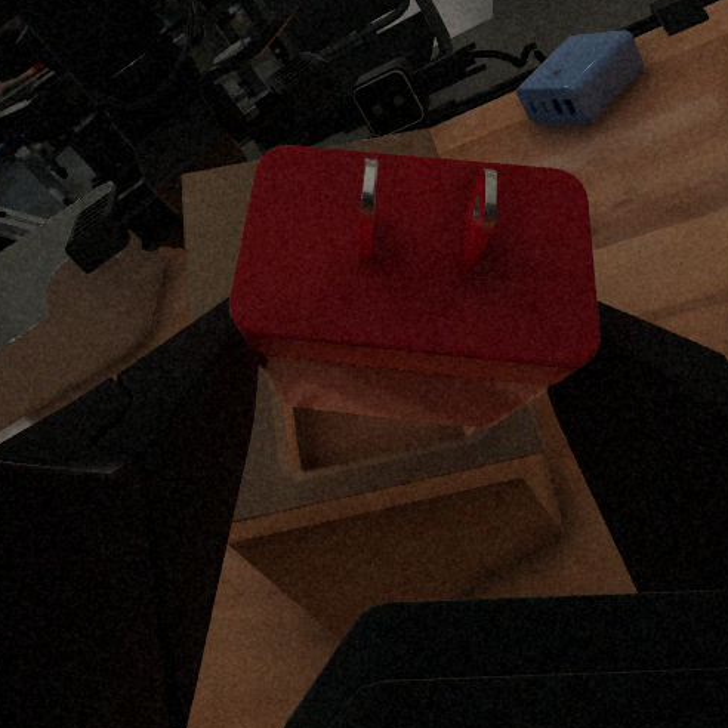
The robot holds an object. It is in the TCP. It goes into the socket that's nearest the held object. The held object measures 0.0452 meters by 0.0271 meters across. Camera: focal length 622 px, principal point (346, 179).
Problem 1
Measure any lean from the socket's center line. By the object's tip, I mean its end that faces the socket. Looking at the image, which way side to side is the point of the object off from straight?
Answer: Left
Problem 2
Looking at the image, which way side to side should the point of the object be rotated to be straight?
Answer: Right
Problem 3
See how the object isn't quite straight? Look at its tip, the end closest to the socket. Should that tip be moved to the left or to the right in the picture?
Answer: Right
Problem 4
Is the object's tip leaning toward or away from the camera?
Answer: It's leaning away from the camera.
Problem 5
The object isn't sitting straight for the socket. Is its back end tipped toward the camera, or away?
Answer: Toward
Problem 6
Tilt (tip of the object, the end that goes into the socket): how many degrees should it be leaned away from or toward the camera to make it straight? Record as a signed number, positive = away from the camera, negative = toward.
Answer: -6°
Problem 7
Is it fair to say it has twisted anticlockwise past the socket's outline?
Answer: No
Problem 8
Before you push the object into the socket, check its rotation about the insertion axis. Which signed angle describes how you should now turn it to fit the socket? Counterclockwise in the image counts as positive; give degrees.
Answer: +17°
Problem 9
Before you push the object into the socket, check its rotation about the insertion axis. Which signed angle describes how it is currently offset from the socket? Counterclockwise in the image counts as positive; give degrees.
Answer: -17°
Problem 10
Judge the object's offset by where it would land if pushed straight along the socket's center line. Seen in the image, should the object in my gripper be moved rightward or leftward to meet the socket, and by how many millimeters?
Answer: Leftward, 4.2 mm
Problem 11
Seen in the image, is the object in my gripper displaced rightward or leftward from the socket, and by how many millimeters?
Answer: Rightward, 4.2 mm
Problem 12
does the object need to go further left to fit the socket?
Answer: yes
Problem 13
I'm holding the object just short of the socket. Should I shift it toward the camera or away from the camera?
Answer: I should shift it away from the camera.
